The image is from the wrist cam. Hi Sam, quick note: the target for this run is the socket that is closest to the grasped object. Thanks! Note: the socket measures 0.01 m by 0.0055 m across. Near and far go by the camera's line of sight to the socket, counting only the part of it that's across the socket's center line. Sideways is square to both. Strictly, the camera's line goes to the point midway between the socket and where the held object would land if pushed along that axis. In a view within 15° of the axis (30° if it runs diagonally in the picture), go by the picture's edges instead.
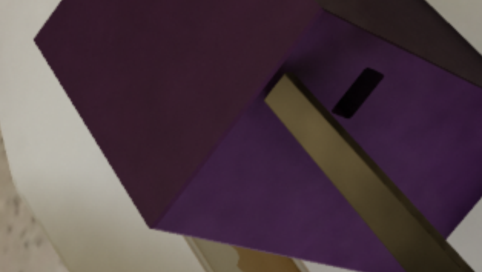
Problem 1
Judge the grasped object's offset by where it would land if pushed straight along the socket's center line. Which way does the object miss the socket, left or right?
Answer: left
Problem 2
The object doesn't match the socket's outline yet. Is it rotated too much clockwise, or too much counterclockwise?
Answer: It's rotated too much counterclockwise.
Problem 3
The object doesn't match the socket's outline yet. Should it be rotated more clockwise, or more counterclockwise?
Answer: It should be rotated more clockwise.
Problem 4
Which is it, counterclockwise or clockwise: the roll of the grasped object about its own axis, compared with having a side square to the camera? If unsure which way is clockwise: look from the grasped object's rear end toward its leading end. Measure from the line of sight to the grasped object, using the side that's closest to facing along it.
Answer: Counterclockwise
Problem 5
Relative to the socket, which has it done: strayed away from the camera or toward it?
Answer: toward
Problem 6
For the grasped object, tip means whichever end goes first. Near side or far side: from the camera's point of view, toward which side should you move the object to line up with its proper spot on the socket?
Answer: Far side
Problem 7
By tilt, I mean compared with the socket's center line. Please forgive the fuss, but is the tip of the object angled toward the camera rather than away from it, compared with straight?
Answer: Yes
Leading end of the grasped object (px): (278, 86)
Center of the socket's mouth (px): (357, 93)
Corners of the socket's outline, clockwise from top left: (366, 66), (385, 75), (349, 119), (330, 112)
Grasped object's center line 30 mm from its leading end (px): (401, 228)
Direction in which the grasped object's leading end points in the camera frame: [-0.64, -0.69, 0.35]
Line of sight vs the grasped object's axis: 66.5 deg
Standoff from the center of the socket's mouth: 0.8 mm
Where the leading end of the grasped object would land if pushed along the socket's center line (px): (275, 83)
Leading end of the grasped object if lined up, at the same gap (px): (360, 96)
